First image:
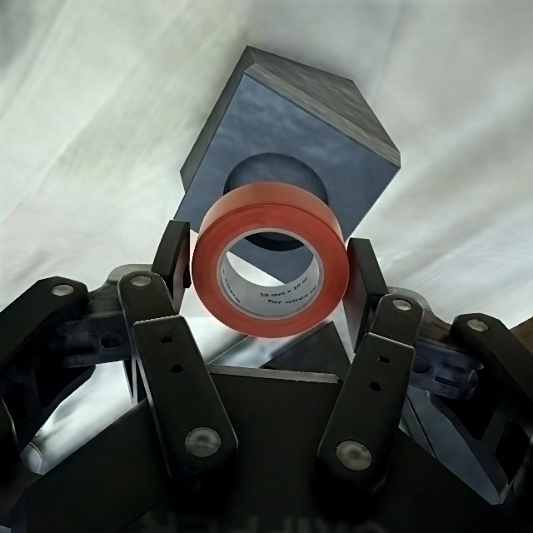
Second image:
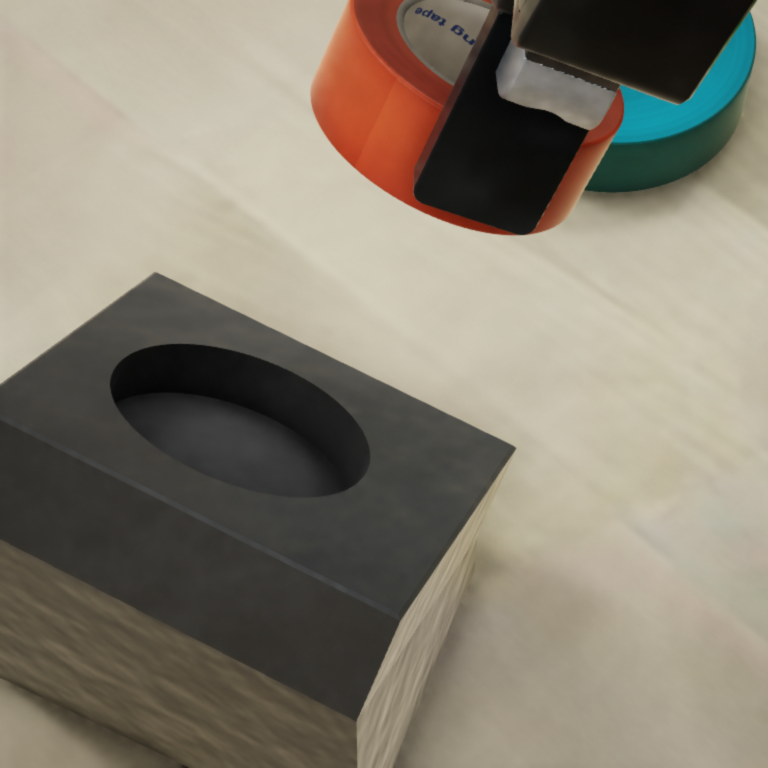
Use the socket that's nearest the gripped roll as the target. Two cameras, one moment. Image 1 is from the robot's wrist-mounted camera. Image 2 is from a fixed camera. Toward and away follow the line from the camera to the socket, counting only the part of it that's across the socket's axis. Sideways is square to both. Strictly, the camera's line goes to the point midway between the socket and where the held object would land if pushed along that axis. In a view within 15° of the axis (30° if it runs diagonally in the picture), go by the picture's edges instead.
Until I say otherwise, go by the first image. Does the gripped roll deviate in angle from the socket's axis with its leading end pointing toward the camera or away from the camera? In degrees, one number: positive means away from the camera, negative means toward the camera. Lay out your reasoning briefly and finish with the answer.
Leading end at (270, 248)
10 mm back along its center line: (270, 261)
If it were straight, that would be at (264, 261)
The difference has a component of 2.1 px toward the camera
At about 2.42 px/mm, that's 2.1 / 2.42 = 0.9 mm
Its tail end leans asin(0.9 / 10) = 5° that way, so its leading end points away from the camera
Final answer: +5
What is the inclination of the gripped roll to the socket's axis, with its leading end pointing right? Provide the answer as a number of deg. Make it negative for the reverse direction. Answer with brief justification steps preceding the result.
Leading end at (270, 248)
10 mm back along its center line: (270, 261)
If it were straight, that would be at (264, 261)
The difference has a component of 5.0 px right
At about 2.86 px/mm, that's 5.0 / 2.86 = 1.7 mm
Its tail end leans asin(1.7 / 10) = 10° that way, so its leading end points left
Final answer: -10
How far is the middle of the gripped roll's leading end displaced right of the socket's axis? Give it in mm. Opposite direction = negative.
+6.2
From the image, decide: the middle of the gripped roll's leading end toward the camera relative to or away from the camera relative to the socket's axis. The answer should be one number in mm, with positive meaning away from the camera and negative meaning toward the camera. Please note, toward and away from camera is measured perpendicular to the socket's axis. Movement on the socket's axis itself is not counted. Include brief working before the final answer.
The first image: leading end at (270, 248), socket at (274, 204)
The second image: leading end at (446, 140), socket at (243, 416)
Let g be the gap along the axis, d the offset away from the first image's camera, and s the offset to the right in the first image
s ≈ 6.2 mm
In the first image it looks 15.1 mm out along the axis: 0.44 g + 0.9 d - 0.03 s = 15.1
In the second image it looks 58.9 mm out along the axis: 0.89 g + 0.05 d - 0.46 s = 58.9
Solving: g = 70.4 mm, d = -17.4 mm
Final answer: -17.4
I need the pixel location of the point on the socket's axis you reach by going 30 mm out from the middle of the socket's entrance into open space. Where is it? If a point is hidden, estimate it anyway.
(261, 230)
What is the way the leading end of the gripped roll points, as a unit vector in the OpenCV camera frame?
[0.01, -0.50, 0.87]
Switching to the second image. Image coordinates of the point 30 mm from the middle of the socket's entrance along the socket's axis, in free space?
(292, 285)
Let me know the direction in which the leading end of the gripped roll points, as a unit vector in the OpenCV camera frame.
[-0.38, 0.72, 0.58]
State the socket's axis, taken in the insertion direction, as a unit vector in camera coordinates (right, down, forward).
[-0.34, 0.84, 0.43]
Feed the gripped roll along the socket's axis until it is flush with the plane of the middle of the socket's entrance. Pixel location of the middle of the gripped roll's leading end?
(316, 464)
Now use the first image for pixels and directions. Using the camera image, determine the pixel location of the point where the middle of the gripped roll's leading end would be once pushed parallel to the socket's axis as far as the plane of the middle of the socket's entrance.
(299, 180)
